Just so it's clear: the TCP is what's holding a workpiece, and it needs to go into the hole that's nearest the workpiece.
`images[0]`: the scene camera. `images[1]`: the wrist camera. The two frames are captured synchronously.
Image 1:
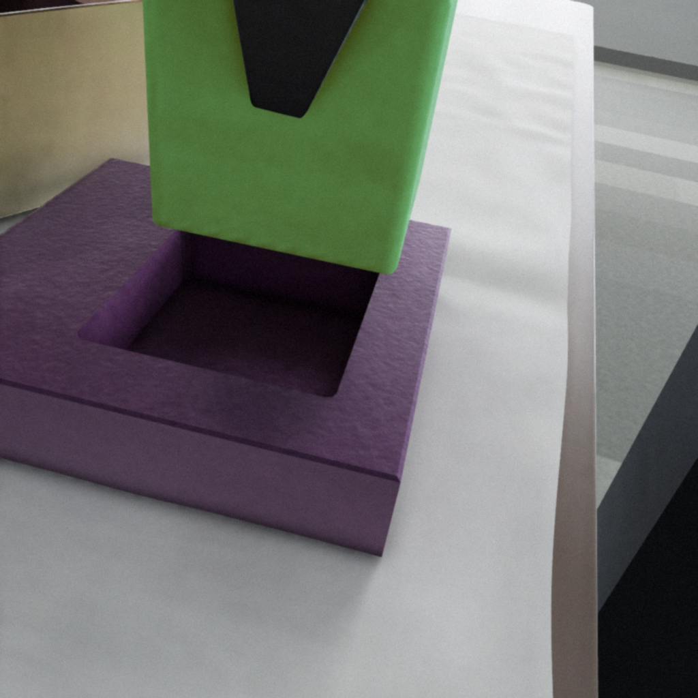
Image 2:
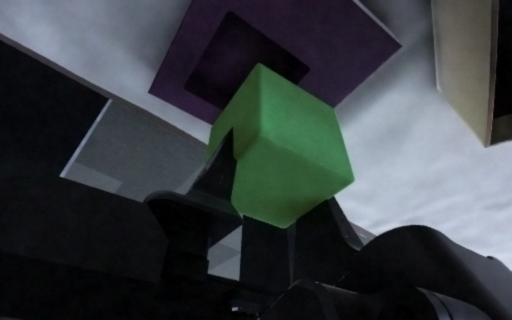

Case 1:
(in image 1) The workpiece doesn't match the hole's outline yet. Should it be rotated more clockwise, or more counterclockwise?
It should be rotated more clockwise.

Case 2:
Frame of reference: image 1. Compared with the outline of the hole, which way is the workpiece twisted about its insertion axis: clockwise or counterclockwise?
It's twisted counterclockwise.

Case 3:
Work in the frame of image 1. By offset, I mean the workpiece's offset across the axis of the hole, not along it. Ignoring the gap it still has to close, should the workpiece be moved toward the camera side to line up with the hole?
Yes

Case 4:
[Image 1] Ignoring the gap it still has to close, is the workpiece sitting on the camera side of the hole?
No

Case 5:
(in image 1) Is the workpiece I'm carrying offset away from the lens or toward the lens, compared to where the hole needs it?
It's offset away from the lens.

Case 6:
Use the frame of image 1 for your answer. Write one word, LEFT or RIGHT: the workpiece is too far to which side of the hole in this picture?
RIGHT

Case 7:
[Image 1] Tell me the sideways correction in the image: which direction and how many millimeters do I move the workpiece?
Left, 13 mm
